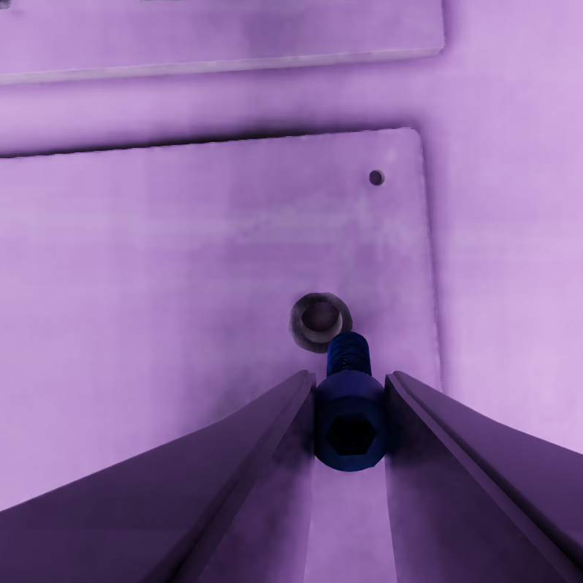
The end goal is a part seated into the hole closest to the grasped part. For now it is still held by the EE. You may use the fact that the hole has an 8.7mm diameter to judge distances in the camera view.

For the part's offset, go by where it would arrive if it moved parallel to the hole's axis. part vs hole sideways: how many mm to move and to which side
5.0 mm, left
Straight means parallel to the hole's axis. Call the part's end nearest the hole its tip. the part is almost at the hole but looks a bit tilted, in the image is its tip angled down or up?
its tip is angled up.
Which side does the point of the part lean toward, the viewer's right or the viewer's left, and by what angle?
The viewer's right, 4°
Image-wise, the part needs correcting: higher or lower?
Higher
